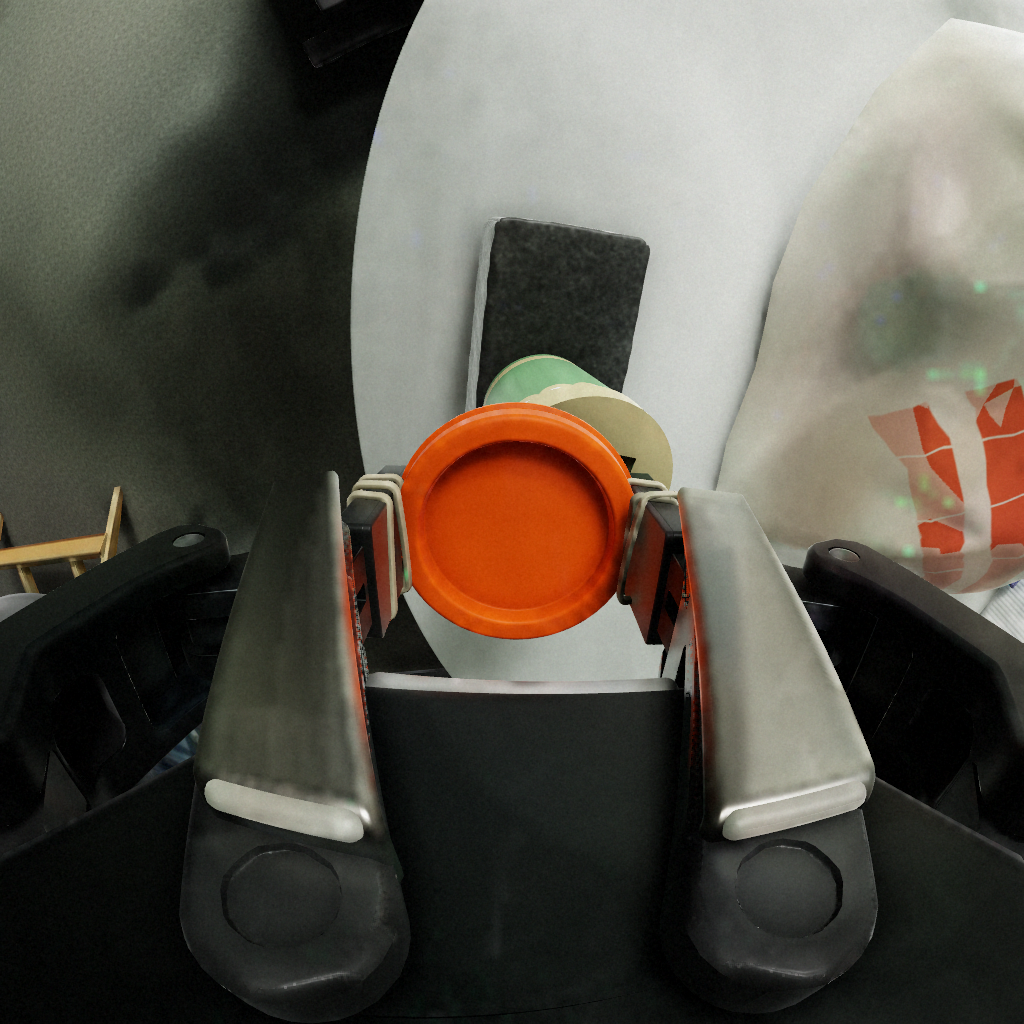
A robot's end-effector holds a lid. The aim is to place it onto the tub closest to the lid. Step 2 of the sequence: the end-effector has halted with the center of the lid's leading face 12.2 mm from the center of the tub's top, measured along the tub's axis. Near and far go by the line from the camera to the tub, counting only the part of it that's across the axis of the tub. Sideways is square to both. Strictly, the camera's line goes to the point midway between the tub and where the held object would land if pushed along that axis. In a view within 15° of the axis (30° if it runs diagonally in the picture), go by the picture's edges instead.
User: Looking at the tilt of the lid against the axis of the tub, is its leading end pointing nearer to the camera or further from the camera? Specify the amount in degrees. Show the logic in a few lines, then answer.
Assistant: If it were straight, the lid would be seen about 37° from end-on
It's seen about 22° from end-on
Its back end leans 37 - 22 = 15° nearer to the camera, so its leading end points further from the camera
Answer: 15° further
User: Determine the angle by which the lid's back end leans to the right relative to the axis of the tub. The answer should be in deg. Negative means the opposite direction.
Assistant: -4
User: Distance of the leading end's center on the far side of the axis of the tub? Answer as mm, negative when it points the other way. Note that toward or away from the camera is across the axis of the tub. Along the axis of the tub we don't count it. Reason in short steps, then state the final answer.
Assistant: Leading end at [516, 524], tub at [584, 488]
Gap along the axis ≈ 12.2 mm
Pushed straight on, it lands at [507, 494]
Its miss has a component of 23.7 px nearer to the camera
Scale that way ≈ 3.55 px/mm
Offset = 23.7 / 3.55 = 6.7 mm
Answer: -6.7
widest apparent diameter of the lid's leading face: 242 px
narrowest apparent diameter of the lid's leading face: 224 px
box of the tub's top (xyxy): [487, 397, 673, 564]
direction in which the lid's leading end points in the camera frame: [0.01, -0.36, 0.93]
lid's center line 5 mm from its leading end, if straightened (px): [520, 538]
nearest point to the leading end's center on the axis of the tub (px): [599, 517]
